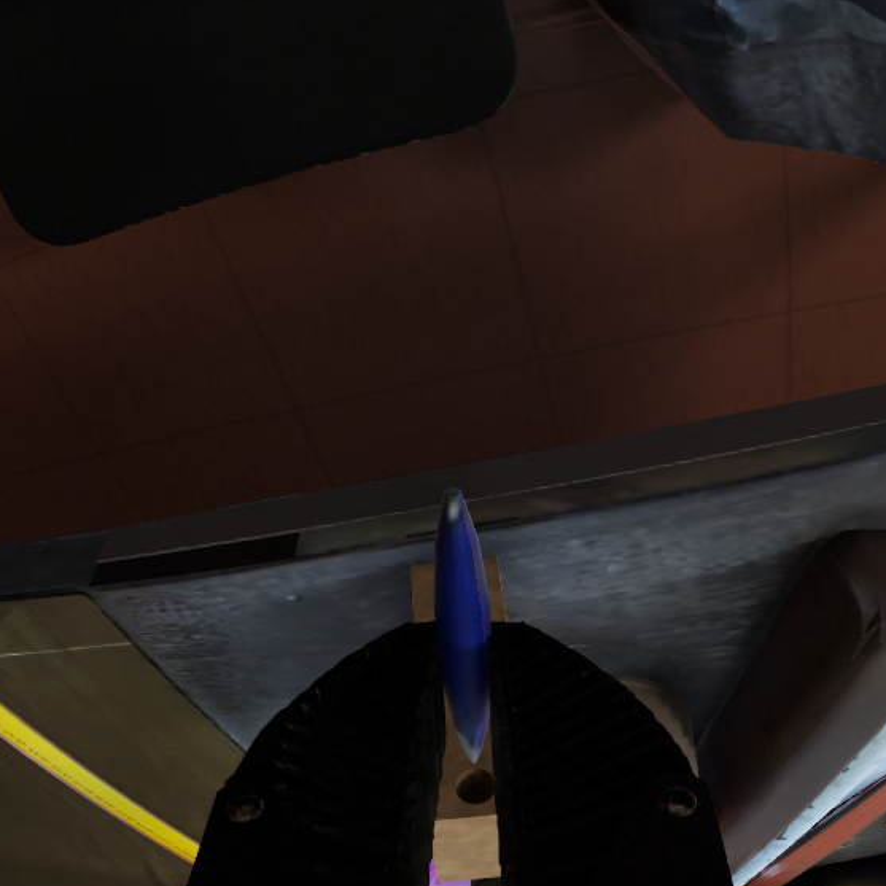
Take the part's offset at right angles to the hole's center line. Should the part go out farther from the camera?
Yes
